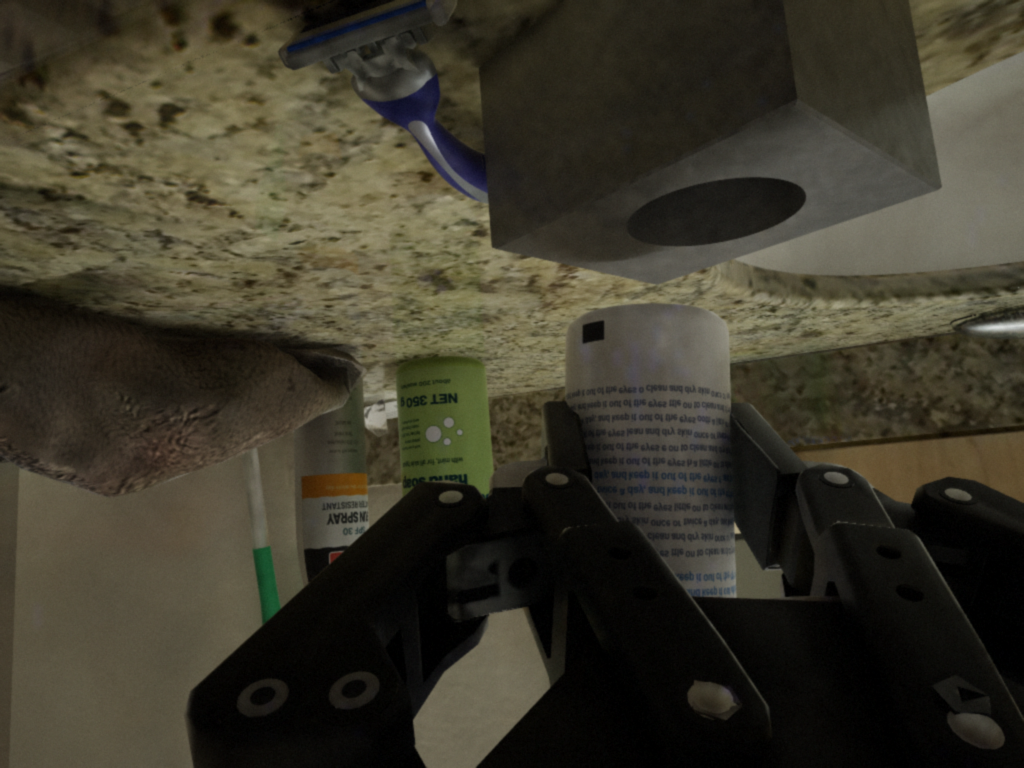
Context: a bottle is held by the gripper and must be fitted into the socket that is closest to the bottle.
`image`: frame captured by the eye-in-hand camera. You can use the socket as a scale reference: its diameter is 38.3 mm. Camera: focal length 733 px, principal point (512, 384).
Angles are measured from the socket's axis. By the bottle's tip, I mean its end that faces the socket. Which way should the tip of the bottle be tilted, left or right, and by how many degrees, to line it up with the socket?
Left, 5 degrees
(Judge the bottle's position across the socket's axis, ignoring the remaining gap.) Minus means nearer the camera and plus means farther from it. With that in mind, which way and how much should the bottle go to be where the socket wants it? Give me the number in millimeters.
-10.2 mm
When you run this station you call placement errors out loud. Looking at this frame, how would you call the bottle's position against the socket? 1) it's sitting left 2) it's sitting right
1
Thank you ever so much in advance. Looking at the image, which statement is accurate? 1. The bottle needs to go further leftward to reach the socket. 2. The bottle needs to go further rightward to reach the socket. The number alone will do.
2
